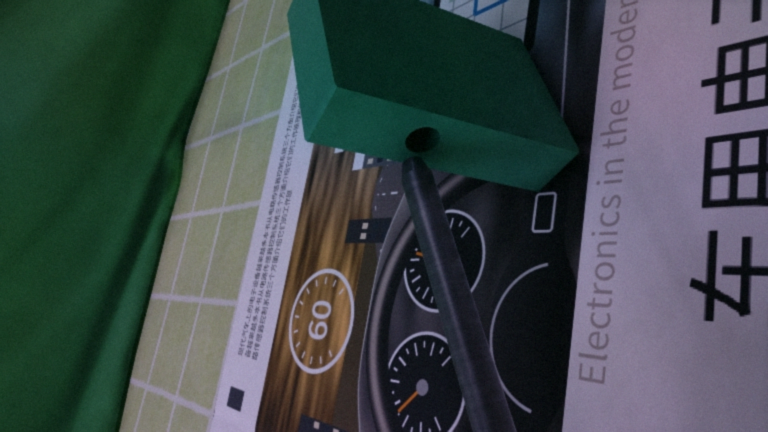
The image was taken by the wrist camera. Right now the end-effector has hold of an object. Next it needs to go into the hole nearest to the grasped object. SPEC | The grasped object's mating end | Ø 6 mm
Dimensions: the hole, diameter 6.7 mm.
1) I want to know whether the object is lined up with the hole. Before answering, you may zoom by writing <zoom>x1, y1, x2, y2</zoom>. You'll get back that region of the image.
<zoom>310, 90, 530, 310</zoom>
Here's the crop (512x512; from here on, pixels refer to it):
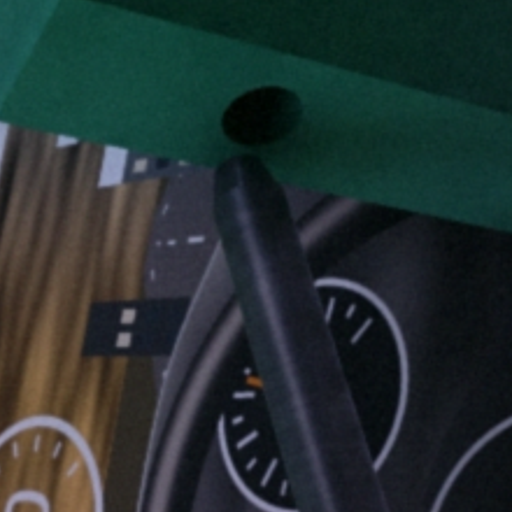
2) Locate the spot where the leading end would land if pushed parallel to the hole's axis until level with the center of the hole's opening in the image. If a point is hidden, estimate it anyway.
[232, 147]
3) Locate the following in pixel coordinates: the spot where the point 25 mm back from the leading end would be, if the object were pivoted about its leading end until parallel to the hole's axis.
[313, 435]
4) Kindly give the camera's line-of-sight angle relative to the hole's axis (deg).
48.5°
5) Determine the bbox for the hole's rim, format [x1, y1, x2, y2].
[221, 86, 303, 145]
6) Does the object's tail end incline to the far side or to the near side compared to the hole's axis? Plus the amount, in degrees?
far side, 4.6°
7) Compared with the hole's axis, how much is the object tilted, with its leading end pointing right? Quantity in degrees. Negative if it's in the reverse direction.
-0.9
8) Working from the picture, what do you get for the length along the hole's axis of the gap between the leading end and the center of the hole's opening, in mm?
3 mm
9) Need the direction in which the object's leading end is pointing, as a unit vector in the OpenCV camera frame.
[-0.21, -0.83, 0.51]
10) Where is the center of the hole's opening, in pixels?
[262, 116]
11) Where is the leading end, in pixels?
[238, 170]
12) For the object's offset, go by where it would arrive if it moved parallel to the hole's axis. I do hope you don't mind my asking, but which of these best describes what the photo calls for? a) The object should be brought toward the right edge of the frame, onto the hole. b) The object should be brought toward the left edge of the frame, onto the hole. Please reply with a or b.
a
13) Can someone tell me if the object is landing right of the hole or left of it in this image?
It's landing left of it.
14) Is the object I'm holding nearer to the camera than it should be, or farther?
It's farther than it should be.
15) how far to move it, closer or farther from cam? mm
closer, 2 mm
